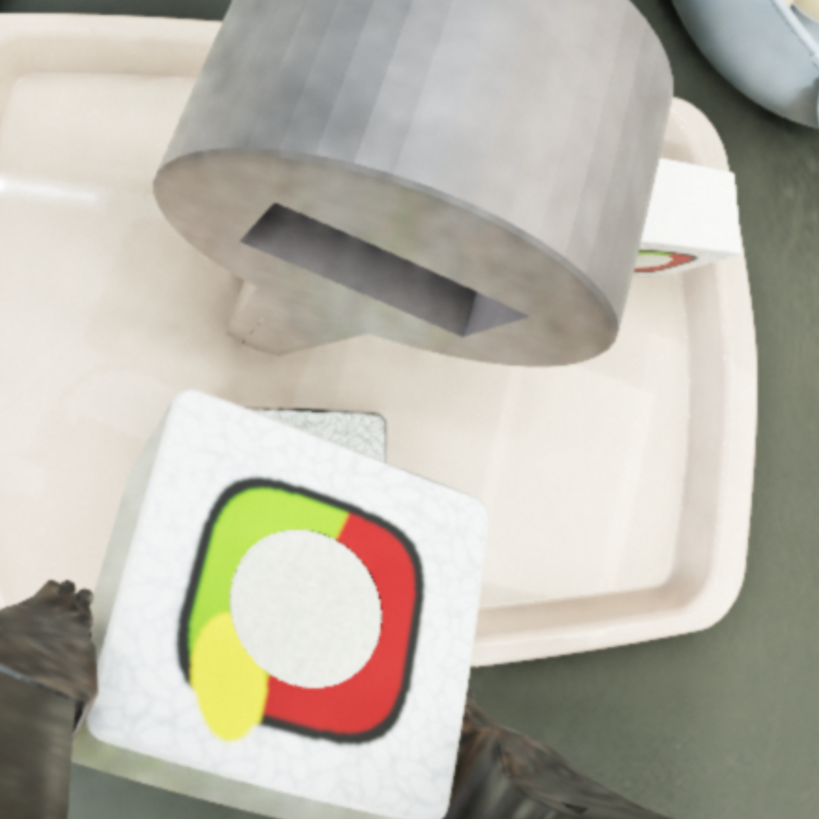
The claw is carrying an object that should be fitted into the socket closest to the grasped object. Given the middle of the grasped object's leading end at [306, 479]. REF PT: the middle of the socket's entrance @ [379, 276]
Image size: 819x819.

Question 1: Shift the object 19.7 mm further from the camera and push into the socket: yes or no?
No. Tilt the object's rear end 6.3° to the left and 22.7° further from the camera, pivoting on its leading end. Then make that move, and guide it straight in.

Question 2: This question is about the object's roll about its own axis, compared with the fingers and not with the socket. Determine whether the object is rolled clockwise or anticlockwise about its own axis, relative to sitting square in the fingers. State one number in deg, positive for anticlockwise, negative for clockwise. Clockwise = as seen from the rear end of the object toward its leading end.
0.9

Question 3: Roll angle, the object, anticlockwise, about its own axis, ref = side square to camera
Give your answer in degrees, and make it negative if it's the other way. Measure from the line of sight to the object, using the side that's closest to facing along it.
-17.1
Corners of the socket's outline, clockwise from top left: [274, 201], [530, 316], [462, 337], [238, 241]
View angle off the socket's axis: 72.4°
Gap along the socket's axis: 32.1 mm
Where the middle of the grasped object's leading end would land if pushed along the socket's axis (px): [392, 229]
